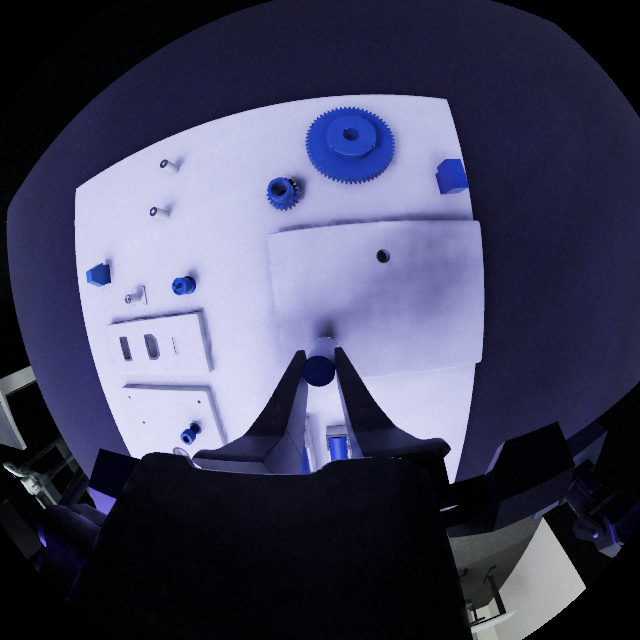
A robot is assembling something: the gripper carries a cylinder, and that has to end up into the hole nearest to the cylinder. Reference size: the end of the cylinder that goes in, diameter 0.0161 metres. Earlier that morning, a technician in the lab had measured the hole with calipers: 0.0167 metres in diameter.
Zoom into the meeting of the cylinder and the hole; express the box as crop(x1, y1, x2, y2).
crop(280, 310, 380, 410)
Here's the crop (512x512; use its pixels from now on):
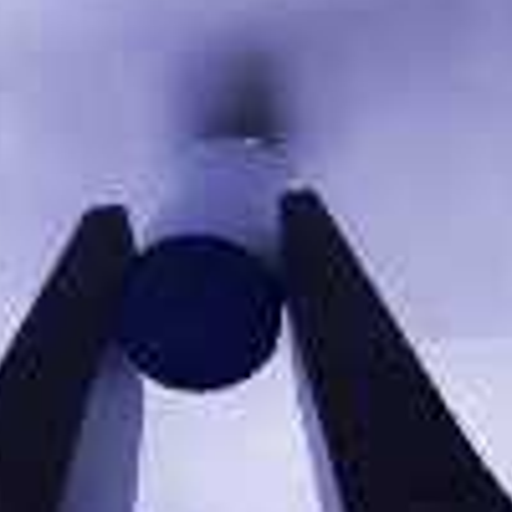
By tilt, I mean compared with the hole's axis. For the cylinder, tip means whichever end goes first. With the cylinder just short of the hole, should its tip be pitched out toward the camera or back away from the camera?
Out toward the camera
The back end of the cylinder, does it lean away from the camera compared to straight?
No
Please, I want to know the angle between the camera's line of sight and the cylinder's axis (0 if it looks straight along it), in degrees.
14°
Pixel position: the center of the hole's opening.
[232, 197]
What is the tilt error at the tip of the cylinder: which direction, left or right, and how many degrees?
Right, 2°
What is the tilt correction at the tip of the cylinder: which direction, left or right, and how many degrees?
Left, 2°
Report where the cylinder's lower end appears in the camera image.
[231, 196]
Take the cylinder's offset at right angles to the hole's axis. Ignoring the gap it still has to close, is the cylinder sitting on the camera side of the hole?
Yes
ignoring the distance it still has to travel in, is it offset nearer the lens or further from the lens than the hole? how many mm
nearer the lens, 1.5 mm
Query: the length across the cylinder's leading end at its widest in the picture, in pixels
124 px
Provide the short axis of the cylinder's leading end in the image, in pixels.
119 px
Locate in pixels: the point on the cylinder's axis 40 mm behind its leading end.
[206, 287]
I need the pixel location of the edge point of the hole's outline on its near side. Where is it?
[241, 136]
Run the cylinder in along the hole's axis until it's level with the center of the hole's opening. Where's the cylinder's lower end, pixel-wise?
[233, 186]
